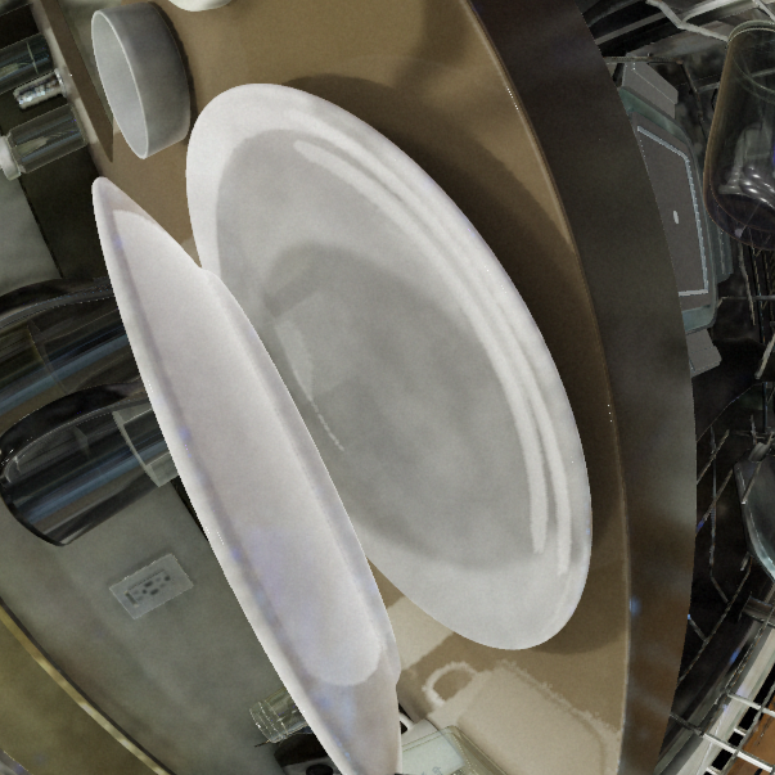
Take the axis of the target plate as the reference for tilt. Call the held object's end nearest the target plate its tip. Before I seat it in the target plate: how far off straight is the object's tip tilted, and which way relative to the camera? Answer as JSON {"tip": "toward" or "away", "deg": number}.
{"tip": "toward", "deg": 4.6}
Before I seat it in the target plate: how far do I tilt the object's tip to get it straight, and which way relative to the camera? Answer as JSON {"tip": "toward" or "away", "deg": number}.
{"tip": "away", "deg": 4.6}
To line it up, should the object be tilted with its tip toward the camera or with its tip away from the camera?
Tilt it 4.6° with its tip away from the camera.
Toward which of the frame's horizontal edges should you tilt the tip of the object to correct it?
Toward the top edge
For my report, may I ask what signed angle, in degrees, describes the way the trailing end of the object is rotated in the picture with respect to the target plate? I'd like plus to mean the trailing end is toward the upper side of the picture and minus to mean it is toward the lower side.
+6.6°
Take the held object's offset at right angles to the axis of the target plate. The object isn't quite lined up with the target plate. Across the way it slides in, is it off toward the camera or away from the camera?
toward
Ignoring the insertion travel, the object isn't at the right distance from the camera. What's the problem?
It's too close to the camera.
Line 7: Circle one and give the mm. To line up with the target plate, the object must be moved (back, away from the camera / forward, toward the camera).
Back, away from the camera, 4 mm
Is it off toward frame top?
No
